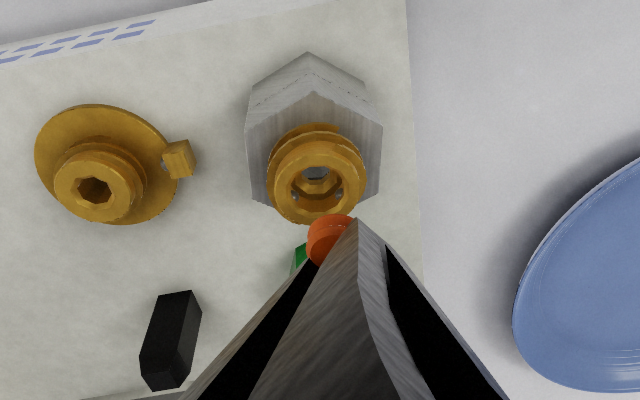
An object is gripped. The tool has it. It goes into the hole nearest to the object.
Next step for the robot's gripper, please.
Tilt the object's tail end 7° to the right, pivoting on its leading end. Move the object 3.0 mm to the left and 2.6 mm nearer to the camera. Then guide it straight in.
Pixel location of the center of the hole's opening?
(317, 192)
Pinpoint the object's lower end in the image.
(336, 232)
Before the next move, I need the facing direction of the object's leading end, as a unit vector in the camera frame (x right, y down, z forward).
[0.05, -0.56, 0.82]
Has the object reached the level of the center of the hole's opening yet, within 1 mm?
no
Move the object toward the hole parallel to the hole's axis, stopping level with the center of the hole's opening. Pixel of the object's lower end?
(331, 200)
